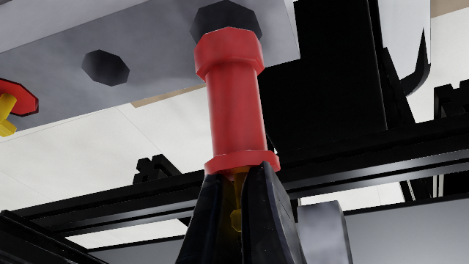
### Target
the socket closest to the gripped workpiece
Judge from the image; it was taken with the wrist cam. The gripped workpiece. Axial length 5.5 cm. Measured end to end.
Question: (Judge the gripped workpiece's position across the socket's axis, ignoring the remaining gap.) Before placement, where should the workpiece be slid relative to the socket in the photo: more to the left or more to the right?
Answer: It should be slid more to the left.
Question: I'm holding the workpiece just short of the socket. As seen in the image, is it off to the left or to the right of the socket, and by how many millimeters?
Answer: To the right, 0.7 mm
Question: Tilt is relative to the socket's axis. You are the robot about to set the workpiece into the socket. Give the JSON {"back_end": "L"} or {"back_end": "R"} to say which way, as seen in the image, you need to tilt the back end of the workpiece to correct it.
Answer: {"back_end": "L"}
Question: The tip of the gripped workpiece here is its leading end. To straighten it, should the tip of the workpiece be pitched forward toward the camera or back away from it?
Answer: The tip should be pitched back away from the camera.
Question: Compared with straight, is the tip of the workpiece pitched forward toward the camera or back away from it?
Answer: The tip is pitched forward toward the camera.
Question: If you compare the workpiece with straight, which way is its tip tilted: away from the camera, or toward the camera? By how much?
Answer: Toward the camera, 20 degrees
